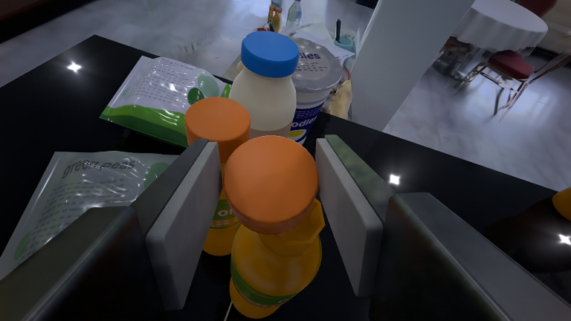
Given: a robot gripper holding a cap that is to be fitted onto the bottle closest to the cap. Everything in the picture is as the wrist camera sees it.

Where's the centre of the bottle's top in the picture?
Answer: [294, 213]
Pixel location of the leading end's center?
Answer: [271, 192]
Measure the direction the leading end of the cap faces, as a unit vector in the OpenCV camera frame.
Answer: [-0.04, 0.45, 0.89]
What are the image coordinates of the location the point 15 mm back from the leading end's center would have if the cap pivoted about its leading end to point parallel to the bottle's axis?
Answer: [278, 171]
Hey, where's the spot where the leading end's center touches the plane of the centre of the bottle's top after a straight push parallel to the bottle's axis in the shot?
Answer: [268, 202]
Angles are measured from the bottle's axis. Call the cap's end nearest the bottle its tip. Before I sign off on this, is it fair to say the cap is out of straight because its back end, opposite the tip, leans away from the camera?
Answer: No
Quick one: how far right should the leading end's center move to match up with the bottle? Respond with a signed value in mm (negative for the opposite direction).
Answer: 11.4
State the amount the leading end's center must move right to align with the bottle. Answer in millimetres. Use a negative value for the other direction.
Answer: 11.4
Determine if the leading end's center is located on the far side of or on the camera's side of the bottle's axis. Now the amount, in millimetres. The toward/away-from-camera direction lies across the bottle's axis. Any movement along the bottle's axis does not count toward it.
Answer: Far side, 0.7 mm
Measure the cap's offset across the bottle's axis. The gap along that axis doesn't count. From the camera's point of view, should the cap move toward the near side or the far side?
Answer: Toward the near side.
